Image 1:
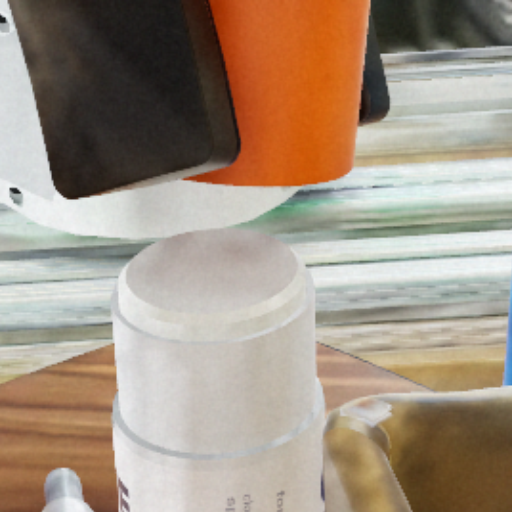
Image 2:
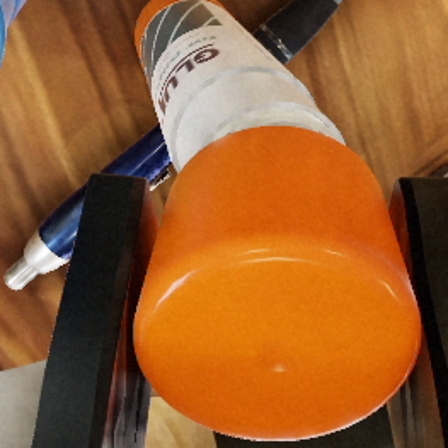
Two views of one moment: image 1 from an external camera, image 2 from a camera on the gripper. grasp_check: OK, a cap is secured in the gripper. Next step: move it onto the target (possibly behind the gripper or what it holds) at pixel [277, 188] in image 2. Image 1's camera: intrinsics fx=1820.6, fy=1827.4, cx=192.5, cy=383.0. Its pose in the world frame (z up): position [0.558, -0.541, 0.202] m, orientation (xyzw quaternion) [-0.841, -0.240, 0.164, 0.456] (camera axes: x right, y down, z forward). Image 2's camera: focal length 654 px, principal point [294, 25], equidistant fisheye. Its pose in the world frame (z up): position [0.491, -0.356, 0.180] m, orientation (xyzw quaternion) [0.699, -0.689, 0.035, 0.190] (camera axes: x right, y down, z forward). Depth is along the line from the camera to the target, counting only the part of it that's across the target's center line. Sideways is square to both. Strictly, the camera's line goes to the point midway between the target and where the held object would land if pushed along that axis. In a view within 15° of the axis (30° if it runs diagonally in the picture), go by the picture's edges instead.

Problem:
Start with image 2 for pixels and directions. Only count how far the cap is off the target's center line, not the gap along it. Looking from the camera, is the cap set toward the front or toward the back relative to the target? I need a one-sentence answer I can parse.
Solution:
It is set toward the front.
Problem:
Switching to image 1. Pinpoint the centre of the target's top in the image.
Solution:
[211, 267]
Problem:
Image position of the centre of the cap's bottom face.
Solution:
[236, 160]
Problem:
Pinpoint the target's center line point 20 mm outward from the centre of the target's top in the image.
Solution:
[202, 112]
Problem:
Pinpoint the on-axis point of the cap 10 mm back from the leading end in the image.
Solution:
[242, 75]
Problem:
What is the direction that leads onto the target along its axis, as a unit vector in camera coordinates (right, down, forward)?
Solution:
[0.06, 0.85, 0.53]
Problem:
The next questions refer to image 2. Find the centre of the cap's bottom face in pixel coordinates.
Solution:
[275, 223]
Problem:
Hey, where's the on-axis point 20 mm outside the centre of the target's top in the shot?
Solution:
[325, 260]
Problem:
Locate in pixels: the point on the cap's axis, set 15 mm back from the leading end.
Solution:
[280, 295]
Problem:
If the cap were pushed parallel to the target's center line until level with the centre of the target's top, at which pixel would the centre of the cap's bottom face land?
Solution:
[250, 180]
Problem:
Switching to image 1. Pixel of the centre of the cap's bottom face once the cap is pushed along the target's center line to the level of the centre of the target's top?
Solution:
[241, 256]
